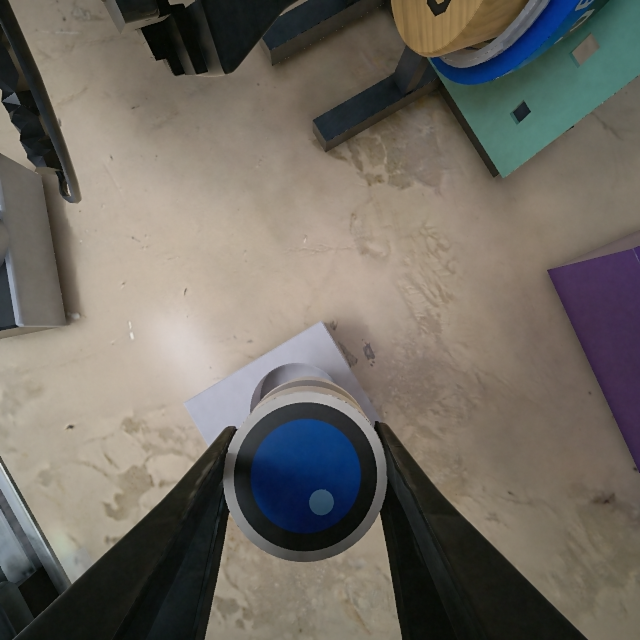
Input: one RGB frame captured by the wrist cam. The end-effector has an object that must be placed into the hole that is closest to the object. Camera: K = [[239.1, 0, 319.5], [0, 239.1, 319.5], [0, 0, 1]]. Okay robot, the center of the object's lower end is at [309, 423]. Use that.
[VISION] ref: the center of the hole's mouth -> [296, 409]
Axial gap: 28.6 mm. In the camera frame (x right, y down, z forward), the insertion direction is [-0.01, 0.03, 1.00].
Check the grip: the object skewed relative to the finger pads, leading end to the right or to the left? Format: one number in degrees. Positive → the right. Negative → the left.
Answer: 0
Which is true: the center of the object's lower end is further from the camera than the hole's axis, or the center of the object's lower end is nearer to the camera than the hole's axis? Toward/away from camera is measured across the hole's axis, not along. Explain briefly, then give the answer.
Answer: Leading end at [309, 423], hole at [296, 409]
Gap along the axis ≈ 28.6 mm
Pushed straight in, it lands at [310, 405]
Its miss has a component of 6.0 px nearer to the camera
Scale that way ≈ 1.58 px/mm
Offset = 6.0 / 1.58 = 3.8 mm
Final answer: nearer
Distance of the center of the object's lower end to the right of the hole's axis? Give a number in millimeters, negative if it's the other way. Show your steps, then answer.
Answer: Leading end at [309, 423], hole at [296, 409]
Gap along the axis ≈ 28.6 mm
Pushed straight in, it lands at [310, 405]
Its miss has a component of 12.8 px to the right
Scale that way ≈ 1.56 px/mm
Offset = 12.8 / 1.56 = 8.2 mm
Final answer: 8.2
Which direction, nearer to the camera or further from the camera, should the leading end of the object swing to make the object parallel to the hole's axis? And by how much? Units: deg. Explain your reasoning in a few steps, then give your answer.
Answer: Leading end at [309, 423]
30 mm back along its center line: [307, 451]
If it were straight, that would be at [306, 454]
The difference has a component of 2.7 px nearer to the camera
At about 2.58 px/mm, that's 2.7 / 2.58 = 1.0 mm
Its rear end leans asin(1.0 / 30) = 2° that way, so its leading end points further from the camera
Final answer: 2° nearer
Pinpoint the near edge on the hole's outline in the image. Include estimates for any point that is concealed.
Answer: [304, 363]
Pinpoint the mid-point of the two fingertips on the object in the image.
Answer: [307, 437]
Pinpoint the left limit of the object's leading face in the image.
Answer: [262, 416]
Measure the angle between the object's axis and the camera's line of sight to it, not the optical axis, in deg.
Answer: 20
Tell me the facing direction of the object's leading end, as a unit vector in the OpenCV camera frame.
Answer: [-0.02, 0.07, 1.00]
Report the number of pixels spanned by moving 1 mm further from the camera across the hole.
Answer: 1.6
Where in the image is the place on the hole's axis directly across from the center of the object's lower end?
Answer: [292, 428]
